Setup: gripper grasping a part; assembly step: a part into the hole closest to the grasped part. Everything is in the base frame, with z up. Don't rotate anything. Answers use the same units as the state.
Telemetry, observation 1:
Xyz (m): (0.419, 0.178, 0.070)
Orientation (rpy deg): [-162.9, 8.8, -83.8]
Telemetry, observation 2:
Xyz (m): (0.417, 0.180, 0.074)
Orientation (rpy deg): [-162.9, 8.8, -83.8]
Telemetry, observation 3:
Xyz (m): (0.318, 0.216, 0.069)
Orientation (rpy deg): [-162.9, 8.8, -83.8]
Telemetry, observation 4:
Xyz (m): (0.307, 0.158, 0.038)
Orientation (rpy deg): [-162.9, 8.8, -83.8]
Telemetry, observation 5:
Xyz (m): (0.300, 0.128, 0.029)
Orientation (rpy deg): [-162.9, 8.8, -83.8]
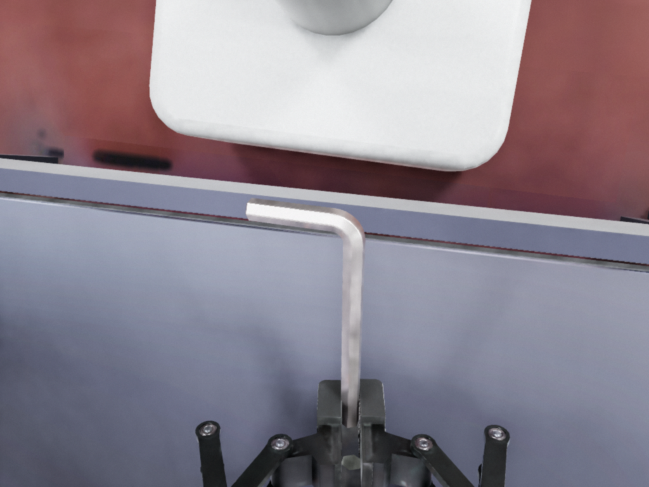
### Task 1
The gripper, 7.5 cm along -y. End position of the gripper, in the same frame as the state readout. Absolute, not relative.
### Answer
(0.300, 0.053, 0.029)
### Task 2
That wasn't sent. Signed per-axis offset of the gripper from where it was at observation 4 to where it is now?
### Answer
(-0.007, -0.030, -0.009)
